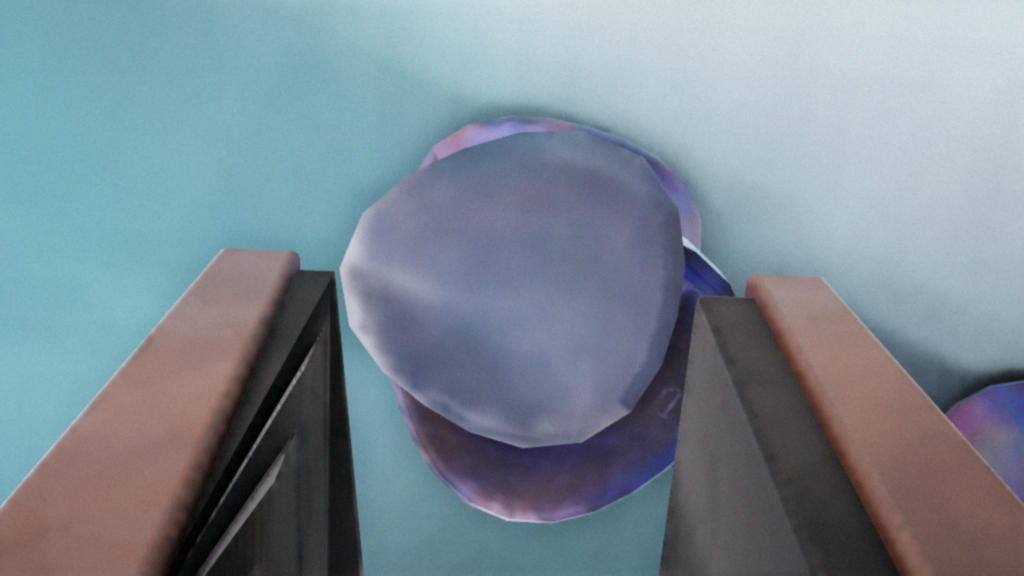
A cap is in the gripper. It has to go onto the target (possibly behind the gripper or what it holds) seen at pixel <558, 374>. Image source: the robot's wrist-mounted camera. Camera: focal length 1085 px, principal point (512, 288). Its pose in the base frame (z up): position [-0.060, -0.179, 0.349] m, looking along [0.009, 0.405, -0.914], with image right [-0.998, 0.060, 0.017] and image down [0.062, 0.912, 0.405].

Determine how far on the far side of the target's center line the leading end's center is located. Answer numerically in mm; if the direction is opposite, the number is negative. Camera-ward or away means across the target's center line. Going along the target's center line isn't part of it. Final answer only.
-7.1
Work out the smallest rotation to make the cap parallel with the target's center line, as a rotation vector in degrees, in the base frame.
[-2, 0, 0]
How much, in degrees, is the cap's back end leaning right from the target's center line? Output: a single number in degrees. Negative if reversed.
0
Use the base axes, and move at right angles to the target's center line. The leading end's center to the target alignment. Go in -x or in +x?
-x
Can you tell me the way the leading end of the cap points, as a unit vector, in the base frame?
[0.00, 0.03, -1.00]
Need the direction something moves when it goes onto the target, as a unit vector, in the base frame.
[0.00, 0.00, -1.00]
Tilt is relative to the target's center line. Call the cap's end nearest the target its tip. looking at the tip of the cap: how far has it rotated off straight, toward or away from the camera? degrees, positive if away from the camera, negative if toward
+2°
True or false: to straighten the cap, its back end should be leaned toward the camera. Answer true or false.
false
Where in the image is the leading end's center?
(521, 288)
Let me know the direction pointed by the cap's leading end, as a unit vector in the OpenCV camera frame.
[-0.02, -0.38, 0.93]
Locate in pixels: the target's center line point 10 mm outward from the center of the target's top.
(568, 461)
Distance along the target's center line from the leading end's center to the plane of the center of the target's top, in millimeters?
1.9 mm
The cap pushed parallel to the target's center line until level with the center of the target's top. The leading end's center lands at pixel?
(520, 275)
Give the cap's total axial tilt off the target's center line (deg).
2
